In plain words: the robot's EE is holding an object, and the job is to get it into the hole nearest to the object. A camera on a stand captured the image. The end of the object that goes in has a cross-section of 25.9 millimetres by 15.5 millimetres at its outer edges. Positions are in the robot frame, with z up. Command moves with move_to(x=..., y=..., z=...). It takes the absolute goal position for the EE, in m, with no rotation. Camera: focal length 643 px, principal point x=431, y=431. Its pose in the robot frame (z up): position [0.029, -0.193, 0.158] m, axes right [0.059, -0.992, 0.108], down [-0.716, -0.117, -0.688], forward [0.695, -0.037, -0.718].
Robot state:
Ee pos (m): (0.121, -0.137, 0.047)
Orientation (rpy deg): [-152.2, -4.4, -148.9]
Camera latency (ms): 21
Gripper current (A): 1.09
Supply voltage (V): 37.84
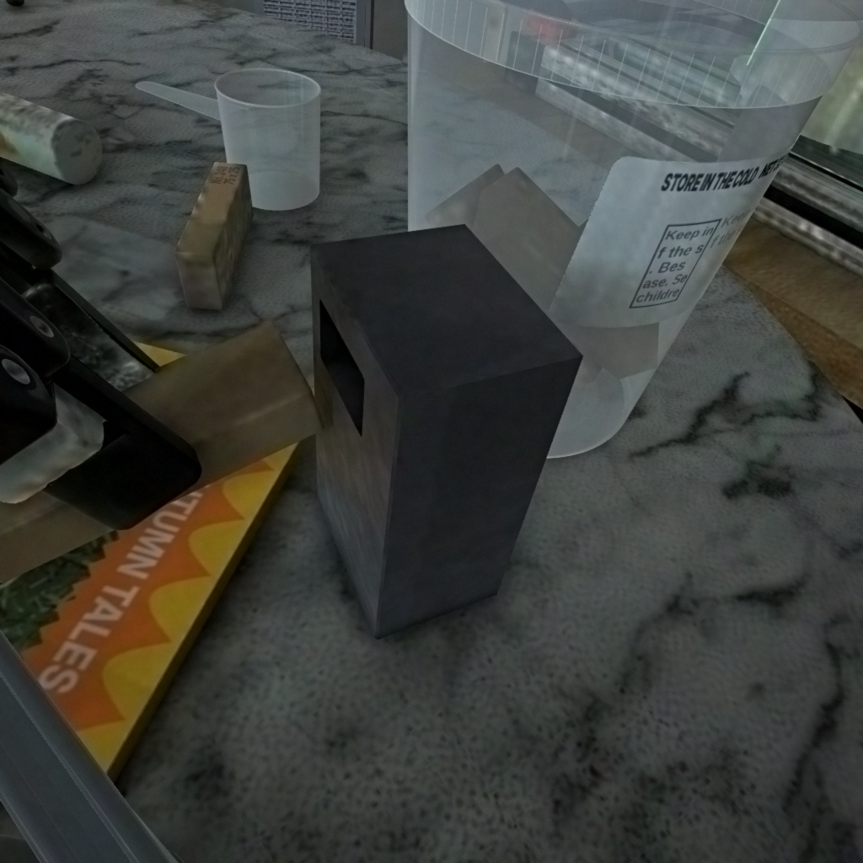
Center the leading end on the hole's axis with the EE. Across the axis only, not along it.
move_to(x=0.107, y=-0.144, z=0.061)
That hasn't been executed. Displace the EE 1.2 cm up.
move_to(x=0.121, y=-0.137, z=0.059)
